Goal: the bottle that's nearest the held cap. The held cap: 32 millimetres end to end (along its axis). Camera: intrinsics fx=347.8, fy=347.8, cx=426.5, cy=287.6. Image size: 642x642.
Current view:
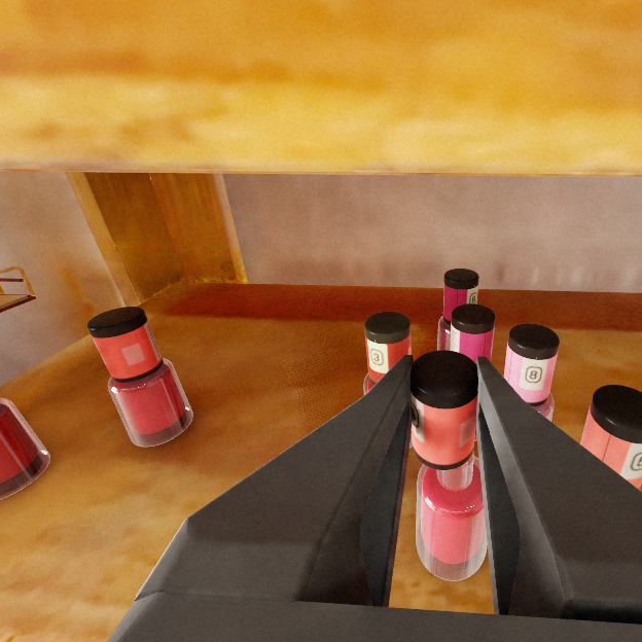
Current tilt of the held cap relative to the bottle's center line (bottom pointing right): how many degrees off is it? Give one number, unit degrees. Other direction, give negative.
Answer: 0
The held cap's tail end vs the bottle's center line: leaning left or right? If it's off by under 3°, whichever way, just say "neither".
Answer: neither
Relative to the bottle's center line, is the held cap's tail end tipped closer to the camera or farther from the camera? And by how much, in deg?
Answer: closer, 1°
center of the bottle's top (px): [455, 452]
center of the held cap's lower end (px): [442, 442]
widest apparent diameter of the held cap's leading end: 62 px
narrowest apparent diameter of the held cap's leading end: 51 px
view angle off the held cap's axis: 40°
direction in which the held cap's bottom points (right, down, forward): [0.00, 0.90, 0.43]
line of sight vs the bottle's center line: 40°
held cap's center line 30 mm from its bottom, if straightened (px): [444, 373]
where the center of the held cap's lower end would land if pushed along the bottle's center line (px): [442, 452]
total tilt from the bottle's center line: 1°
